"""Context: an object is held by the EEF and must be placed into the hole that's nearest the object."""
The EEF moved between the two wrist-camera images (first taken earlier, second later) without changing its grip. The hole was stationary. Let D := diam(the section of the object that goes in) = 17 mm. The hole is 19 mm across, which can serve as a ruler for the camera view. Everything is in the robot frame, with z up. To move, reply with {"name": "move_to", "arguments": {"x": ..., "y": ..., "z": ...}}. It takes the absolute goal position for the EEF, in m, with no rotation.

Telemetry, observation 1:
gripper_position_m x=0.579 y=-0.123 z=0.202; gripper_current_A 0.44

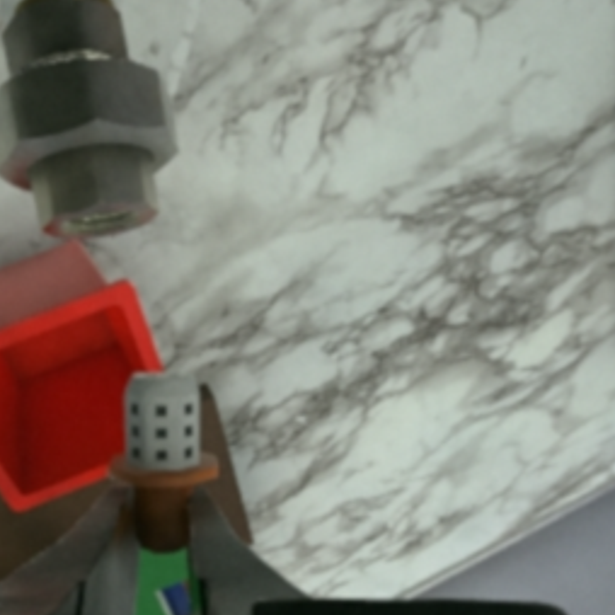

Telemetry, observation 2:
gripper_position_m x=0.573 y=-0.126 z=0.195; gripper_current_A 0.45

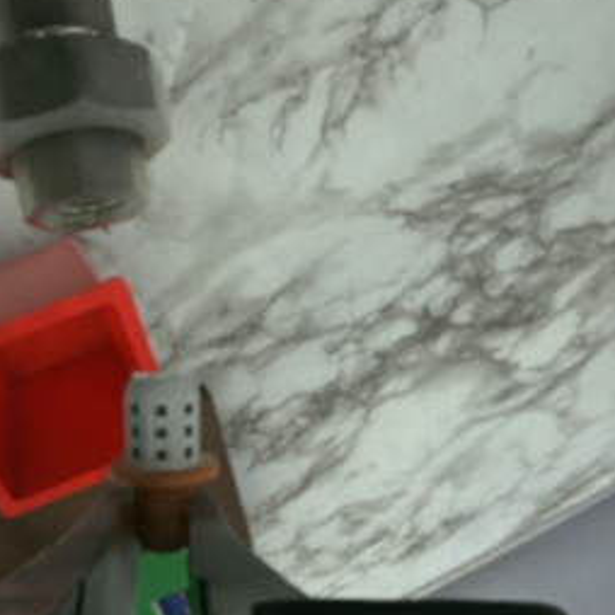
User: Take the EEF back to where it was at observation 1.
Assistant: {"name": "move_to", "arguments": {"x": 0.579, "y": -0.123, "z": 0.202}}
